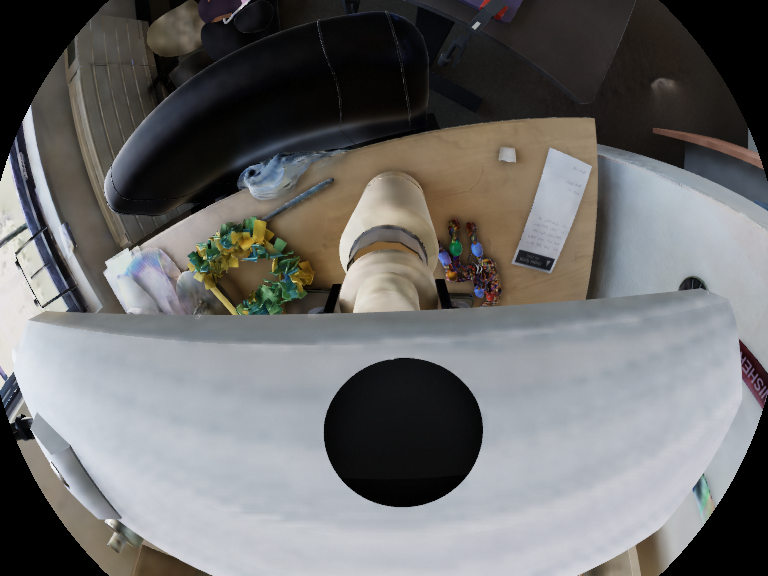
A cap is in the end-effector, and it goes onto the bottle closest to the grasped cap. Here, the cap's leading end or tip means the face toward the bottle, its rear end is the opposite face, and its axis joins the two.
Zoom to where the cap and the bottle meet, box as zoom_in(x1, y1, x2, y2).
zoom_in(330, 230, 470, 370)
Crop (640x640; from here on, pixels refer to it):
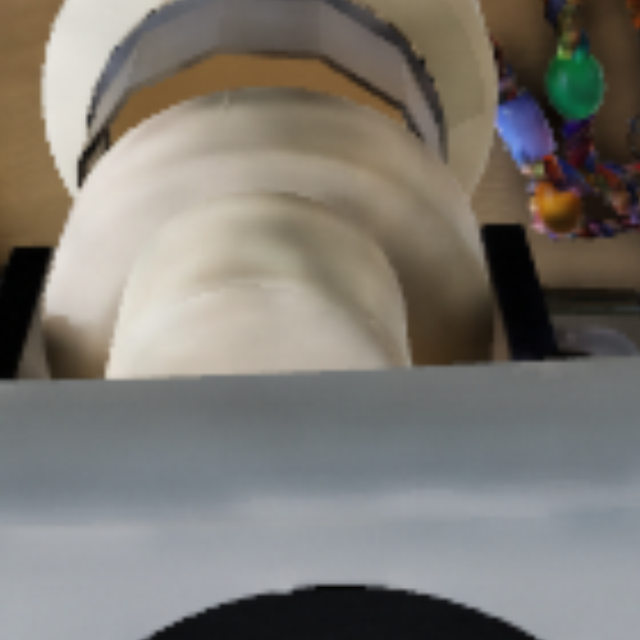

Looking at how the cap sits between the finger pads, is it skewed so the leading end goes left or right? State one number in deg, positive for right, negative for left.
1

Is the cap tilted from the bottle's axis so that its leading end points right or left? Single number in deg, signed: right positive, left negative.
-1

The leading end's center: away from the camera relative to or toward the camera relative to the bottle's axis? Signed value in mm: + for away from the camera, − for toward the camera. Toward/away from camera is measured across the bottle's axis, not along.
7

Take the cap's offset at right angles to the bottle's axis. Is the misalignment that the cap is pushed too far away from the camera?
Yes

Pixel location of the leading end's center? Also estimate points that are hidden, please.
[272, 275]

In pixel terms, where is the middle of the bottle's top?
[259, 218]

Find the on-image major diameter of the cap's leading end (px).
418

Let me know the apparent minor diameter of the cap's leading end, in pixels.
351

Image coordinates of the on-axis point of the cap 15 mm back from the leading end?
[269, 328]

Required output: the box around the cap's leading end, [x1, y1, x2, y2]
[64, 83, 481, 436]

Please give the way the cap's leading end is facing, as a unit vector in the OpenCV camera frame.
[0.04, -0.54, 0.84]

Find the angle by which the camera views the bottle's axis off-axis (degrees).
31

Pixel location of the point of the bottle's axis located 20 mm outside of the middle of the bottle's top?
[253, 284]

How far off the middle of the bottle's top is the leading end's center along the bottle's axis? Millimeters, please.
7 mm

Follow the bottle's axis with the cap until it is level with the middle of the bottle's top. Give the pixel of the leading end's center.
[273, 254]

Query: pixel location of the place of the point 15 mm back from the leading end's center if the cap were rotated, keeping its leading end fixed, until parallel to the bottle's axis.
[268, 328]

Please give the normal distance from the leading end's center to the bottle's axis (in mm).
8
